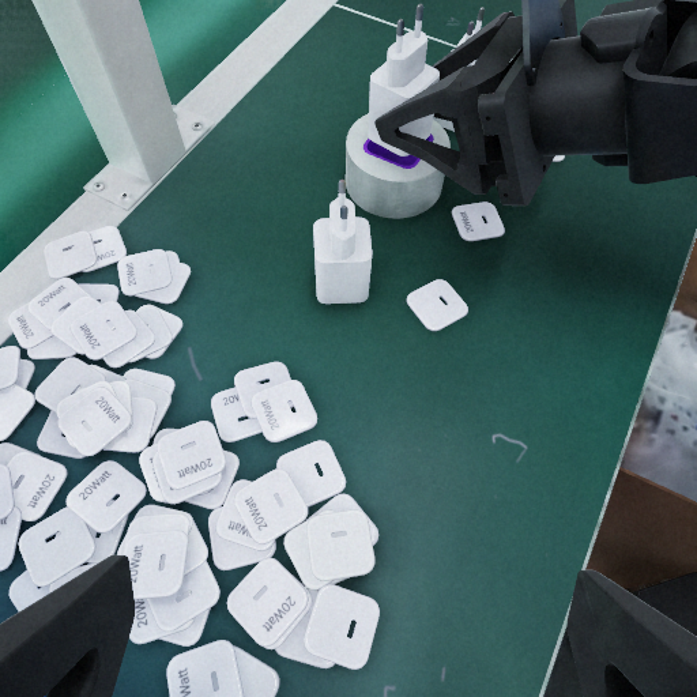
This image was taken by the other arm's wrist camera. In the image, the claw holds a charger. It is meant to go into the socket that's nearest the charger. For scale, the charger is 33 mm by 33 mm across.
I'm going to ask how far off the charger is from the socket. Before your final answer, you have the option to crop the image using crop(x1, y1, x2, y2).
crop(250, 0, 510, 260)
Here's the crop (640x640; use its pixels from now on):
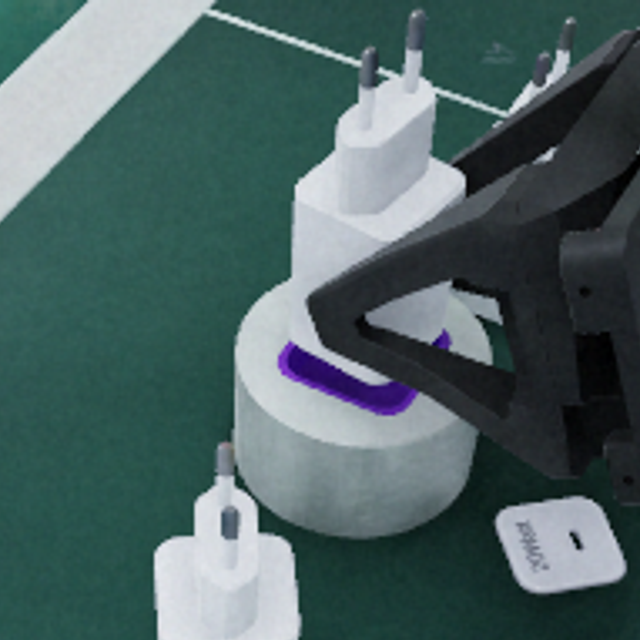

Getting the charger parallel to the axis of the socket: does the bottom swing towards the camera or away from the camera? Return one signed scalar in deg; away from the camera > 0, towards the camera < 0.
1

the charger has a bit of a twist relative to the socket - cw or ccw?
cw

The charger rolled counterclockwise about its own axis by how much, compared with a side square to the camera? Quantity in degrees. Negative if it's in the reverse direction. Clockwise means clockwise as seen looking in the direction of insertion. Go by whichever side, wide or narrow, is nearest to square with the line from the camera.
-32

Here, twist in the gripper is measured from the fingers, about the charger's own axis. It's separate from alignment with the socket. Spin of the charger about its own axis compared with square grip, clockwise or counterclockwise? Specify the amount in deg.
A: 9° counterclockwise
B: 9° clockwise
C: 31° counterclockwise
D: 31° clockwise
B

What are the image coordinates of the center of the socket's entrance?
(364, 351)

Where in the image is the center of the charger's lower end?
(367, 332)

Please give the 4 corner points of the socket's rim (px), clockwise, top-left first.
(336, 291), (449, 334), (394, 414), (277, 368)

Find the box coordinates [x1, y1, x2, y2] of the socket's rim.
[277, 291, 449, 414]

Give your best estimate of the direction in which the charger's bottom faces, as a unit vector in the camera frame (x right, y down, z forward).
[0.00, 0.50, 0.87]

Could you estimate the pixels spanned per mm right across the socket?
3.7

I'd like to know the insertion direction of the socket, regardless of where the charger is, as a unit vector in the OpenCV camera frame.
[-0.02, 0.48, 0.88]

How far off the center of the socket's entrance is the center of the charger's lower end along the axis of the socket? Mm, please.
6.8 mm

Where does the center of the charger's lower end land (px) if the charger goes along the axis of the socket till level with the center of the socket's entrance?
(364, 352)

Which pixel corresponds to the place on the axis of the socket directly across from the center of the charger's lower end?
(366, 331)

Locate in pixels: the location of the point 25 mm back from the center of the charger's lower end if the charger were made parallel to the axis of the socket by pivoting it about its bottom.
(376, 251)
